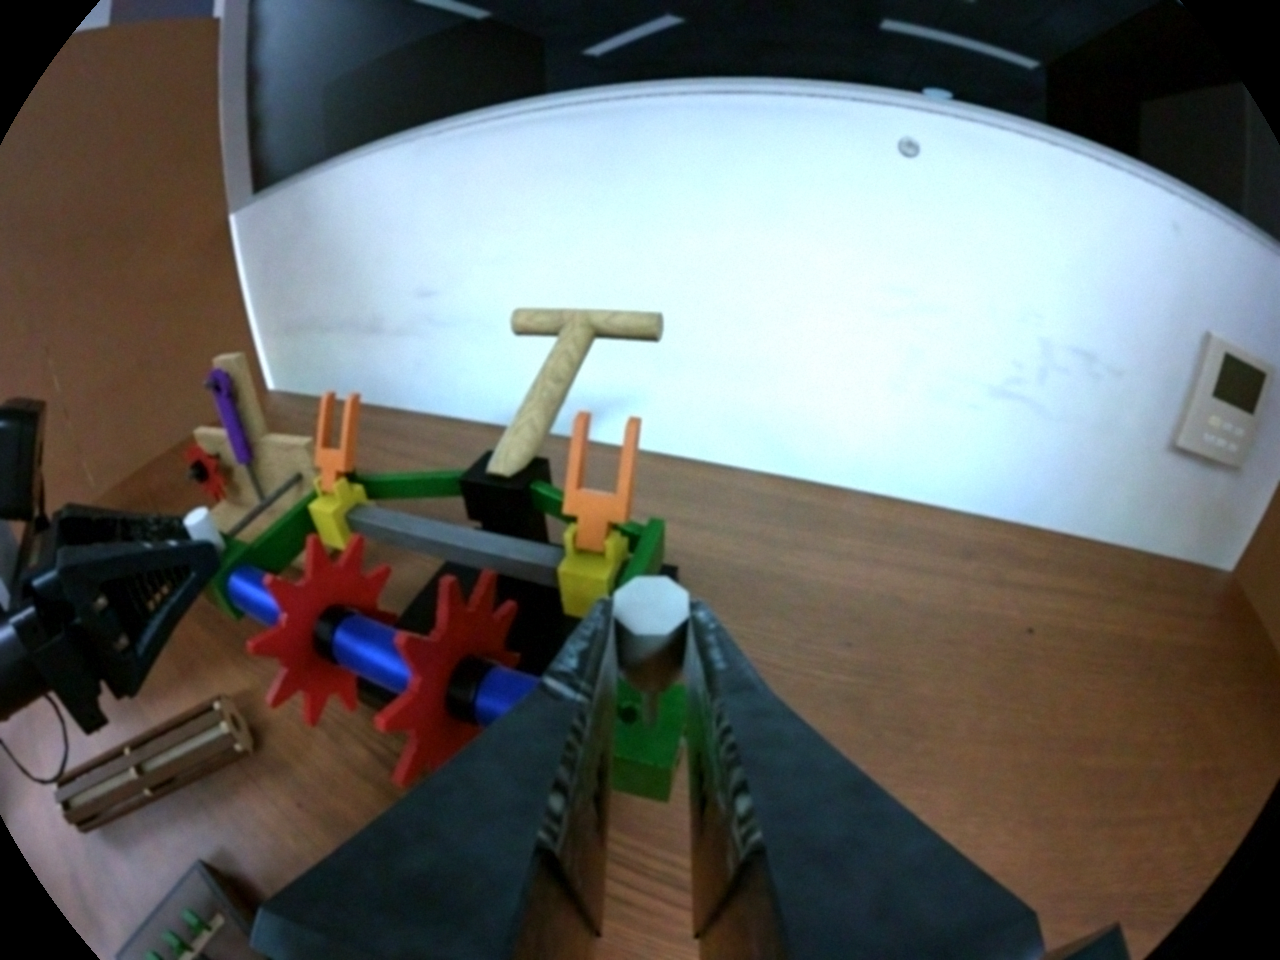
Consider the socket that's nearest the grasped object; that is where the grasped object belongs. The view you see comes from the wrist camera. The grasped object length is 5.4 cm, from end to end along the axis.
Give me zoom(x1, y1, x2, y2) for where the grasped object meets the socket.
zoom(580, 630, 720, 770)
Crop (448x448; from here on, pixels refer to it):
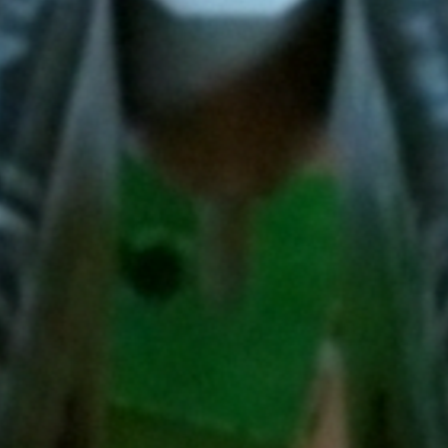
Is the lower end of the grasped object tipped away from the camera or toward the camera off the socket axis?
Away
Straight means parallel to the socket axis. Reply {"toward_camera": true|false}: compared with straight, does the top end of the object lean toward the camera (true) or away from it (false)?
{"toward_camera": true}
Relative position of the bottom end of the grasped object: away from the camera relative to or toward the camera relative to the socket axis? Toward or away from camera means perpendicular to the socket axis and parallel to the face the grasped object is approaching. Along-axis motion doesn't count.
Toward
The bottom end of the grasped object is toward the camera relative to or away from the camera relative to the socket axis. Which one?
Toward
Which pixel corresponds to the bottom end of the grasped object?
(225, 306)
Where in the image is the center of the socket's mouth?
(155, 266)
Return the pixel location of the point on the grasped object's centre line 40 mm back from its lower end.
(227, 49)
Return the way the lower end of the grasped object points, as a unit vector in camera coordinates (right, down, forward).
[0.01, 0.80, 0.60]
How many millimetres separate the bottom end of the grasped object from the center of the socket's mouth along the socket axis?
3 mm
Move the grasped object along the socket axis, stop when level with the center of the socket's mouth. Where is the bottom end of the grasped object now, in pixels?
(225, 325)
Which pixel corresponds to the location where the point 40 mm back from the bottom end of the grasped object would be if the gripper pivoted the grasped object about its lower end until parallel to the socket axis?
(227, 10)
